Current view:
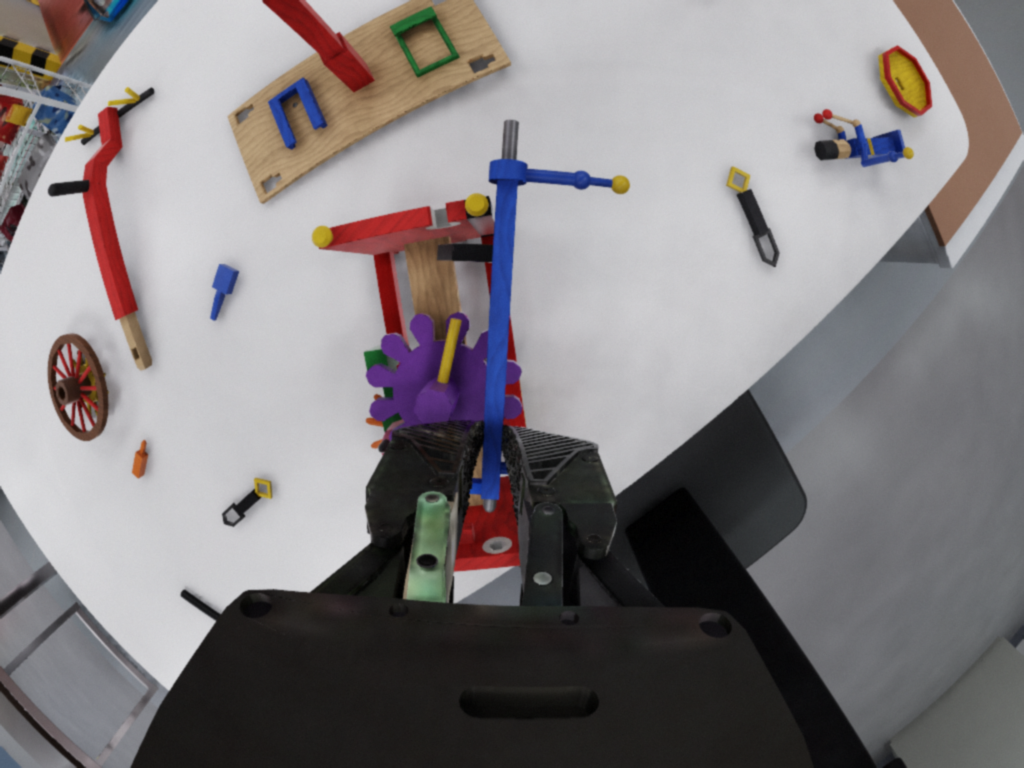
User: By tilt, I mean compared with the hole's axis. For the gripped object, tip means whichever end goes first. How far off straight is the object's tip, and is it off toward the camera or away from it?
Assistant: 2°, away from the camera
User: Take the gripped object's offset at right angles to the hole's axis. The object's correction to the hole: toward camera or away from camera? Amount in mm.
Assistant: Away from camera, 9 mm.
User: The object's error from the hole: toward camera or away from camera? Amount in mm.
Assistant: Toward camera, 9 mm.
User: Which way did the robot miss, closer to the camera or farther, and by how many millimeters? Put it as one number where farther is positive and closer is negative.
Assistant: -9 mm
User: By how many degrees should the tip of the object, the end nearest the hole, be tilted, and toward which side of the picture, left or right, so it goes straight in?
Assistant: 11° to the right
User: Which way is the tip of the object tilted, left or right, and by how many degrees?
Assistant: Left, 11 degrees
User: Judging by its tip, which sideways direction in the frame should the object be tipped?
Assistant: Right
